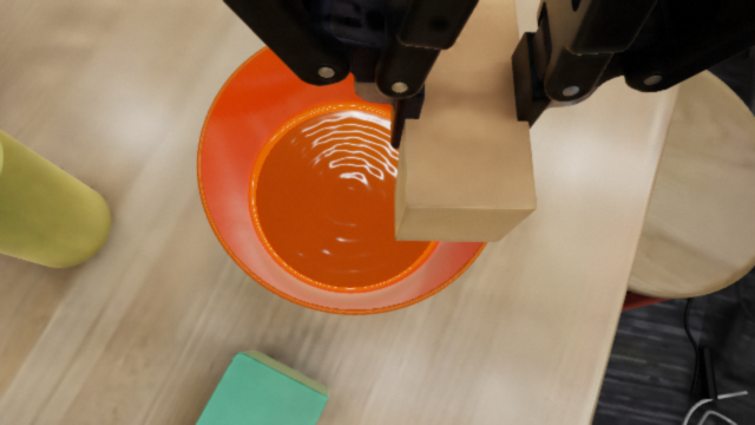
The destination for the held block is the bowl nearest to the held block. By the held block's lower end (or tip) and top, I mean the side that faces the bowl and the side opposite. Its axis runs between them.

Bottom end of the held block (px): (442, 145)
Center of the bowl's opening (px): (356, 156)
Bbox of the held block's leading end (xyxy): [393, 59, 498, 242]
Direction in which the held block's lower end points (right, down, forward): [-0.04, 0.30, 0.95]
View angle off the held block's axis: 27°
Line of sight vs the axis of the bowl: 22°
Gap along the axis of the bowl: 5.8 mm
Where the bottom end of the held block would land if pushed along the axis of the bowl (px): (439, 151)
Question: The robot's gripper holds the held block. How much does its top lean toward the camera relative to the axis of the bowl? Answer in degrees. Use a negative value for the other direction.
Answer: -1
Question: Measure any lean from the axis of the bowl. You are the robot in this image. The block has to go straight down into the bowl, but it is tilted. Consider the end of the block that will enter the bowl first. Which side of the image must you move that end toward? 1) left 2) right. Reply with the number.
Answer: 1
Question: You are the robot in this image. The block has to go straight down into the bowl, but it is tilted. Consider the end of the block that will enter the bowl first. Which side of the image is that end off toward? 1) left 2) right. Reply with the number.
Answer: 2
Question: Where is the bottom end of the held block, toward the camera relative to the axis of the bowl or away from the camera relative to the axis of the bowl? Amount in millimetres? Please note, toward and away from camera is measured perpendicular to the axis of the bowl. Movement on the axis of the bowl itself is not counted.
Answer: 13.6 mm away
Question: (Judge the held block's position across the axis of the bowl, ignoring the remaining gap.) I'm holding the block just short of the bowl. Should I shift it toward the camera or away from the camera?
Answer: I should shift it toward the camera.
